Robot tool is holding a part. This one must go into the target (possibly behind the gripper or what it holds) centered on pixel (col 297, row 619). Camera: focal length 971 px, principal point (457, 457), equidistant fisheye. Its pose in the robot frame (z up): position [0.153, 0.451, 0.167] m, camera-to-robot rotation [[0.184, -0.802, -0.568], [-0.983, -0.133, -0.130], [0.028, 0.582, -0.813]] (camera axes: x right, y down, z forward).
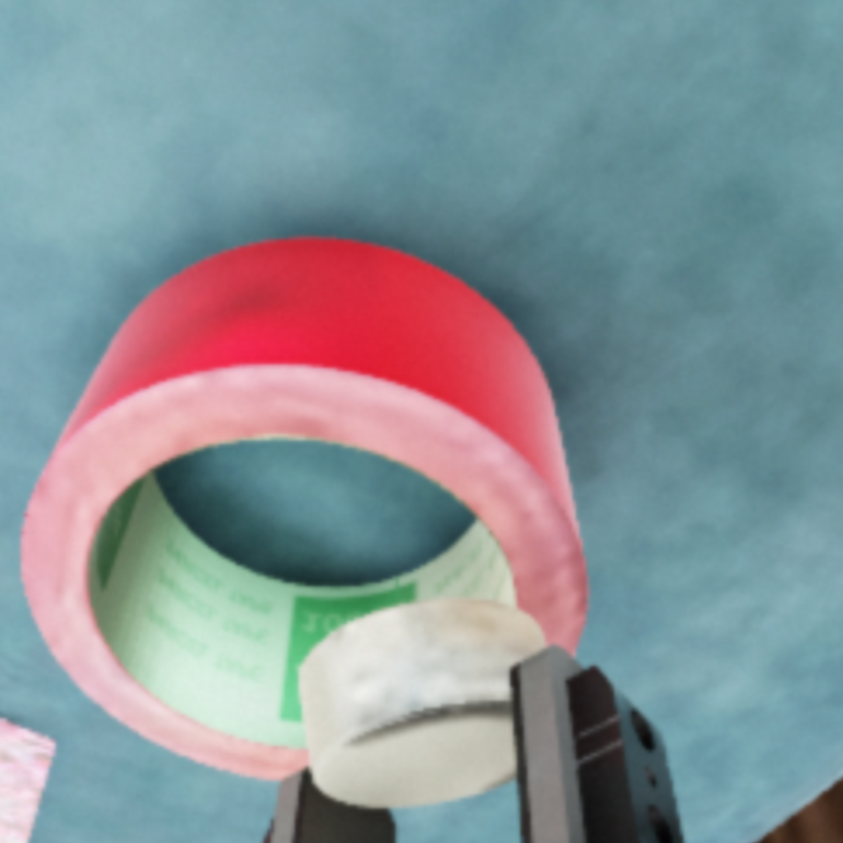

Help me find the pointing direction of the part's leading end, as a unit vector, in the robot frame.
[0.22, 0.22, -0.95]
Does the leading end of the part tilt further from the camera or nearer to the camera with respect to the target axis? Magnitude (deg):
14° nearer
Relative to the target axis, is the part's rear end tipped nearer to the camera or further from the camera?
Further
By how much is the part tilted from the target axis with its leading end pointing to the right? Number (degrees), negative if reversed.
-12
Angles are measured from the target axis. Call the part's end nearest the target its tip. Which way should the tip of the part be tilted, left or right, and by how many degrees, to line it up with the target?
Right, 12 degrees
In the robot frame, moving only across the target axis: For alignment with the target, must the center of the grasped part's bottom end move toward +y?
Yes
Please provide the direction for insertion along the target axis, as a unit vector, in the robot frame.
[0.00, 0.00, -1.00]
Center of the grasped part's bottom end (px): (421, 661)
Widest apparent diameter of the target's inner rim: 435 px
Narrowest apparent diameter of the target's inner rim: 309 px
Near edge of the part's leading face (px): (440, 595)
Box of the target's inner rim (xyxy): [85, 437, 518, 751]
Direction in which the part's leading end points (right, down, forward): [-0.20, -0.76, 0.62]
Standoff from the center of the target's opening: 10 mm
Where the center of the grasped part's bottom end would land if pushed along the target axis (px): (421, 617)
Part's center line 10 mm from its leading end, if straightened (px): (421, 708)
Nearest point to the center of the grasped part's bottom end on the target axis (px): (292, 662)
